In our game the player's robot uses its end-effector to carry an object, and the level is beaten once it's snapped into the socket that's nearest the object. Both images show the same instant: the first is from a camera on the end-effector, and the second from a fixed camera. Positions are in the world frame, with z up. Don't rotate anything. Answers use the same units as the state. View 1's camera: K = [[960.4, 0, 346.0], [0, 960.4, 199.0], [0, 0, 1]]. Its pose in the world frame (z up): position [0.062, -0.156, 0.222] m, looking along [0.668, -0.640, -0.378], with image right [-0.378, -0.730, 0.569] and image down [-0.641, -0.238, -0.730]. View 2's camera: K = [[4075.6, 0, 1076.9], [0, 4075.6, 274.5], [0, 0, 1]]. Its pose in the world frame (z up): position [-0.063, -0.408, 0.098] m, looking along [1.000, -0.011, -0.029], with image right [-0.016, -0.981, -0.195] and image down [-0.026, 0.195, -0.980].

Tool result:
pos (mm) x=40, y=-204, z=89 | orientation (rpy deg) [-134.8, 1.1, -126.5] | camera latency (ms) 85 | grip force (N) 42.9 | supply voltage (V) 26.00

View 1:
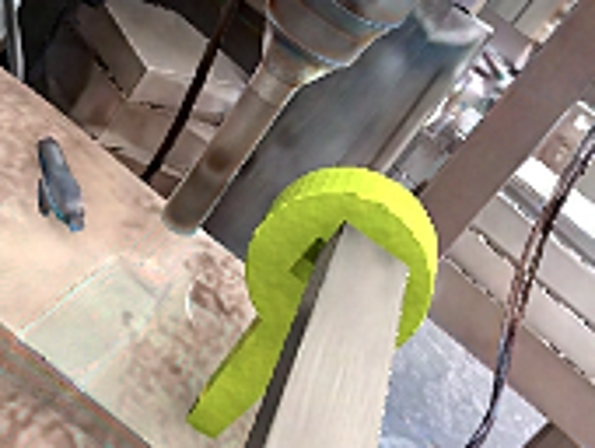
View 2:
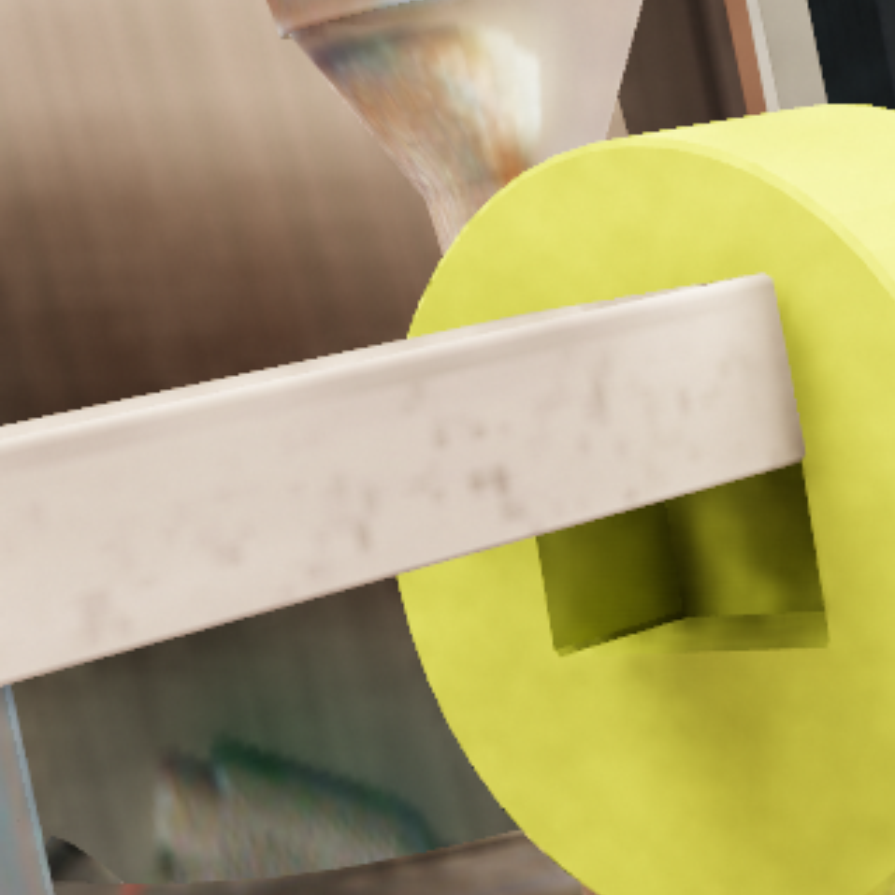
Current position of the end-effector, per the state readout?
x=40, y=-204, z=89
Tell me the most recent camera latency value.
85 ms
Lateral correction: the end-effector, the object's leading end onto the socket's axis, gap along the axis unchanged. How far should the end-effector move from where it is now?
x=2, y=2, z=-13
